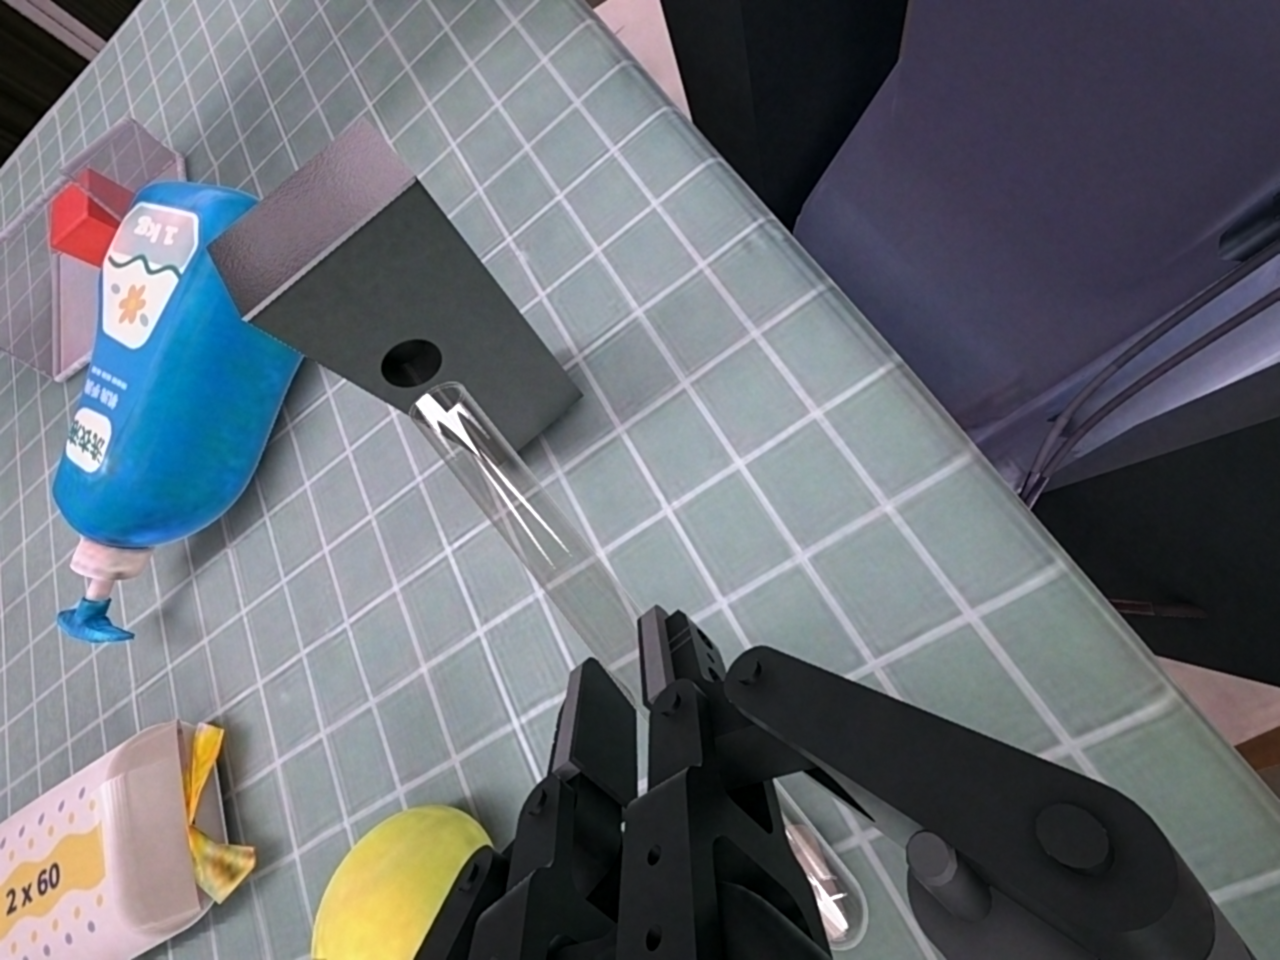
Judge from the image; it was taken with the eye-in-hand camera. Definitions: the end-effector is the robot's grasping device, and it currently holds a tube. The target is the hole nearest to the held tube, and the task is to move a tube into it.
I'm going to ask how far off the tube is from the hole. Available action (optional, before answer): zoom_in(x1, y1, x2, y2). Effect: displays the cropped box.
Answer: zoom_in(270, 180, 660, 570)
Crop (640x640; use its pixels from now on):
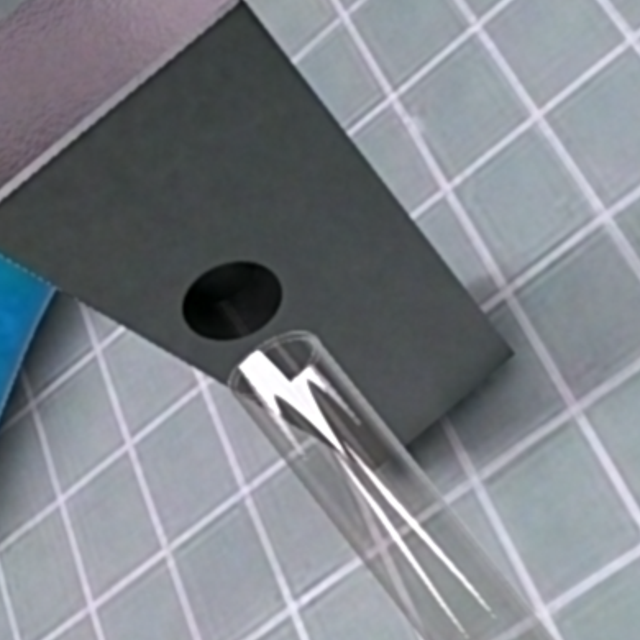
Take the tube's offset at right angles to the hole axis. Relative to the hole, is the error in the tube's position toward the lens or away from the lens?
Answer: Toward the lens
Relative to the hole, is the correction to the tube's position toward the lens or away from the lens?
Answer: Away from the lens
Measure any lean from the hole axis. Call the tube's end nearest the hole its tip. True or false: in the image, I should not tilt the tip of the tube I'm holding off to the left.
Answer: True
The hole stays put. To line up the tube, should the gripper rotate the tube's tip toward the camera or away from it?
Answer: Rotate the tip 14° away from the camera.
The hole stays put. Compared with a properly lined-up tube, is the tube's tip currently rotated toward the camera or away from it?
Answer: The tip is rotated 14° toward the camera.
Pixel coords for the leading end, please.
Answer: [274, 364]
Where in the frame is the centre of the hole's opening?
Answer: [234, 302]
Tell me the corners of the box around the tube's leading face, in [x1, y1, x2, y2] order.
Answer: [226, 329, 318, 398]
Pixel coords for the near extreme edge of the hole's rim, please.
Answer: [211, 268]
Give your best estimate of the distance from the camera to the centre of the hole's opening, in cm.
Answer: 18.5 cm
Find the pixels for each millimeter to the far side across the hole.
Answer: 3.7
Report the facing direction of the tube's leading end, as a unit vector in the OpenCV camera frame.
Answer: [-0.63, -0.77, 0.10]
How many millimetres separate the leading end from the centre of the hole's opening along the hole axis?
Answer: 22 mm
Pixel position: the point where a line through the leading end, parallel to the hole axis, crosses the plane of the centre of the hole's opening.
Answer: [225, 292]
